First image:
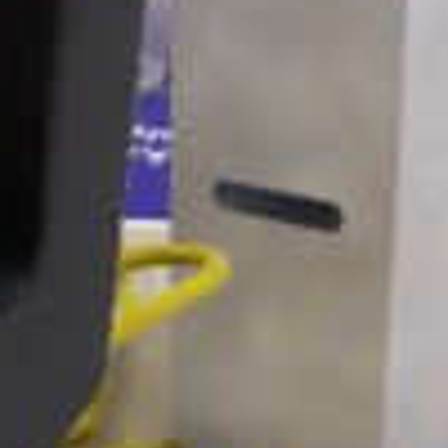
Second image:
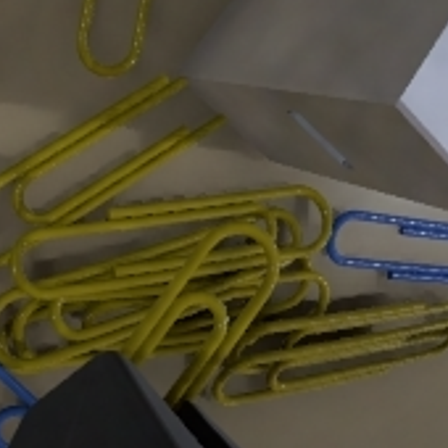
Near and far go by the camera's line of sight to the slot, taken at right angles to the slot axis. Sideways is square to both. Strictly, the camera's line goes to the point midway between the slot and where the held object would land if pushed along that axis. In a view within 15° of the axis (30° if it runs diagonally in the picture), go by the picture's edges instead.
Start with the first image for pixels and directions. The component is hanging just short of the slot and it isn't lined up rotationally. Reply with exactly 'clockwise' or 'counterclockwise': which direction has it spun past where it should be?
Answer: counterclockwise
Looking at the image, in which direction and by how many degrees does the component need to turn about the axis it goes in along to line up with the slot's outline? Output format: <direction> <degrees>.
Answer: clockwise 7.9
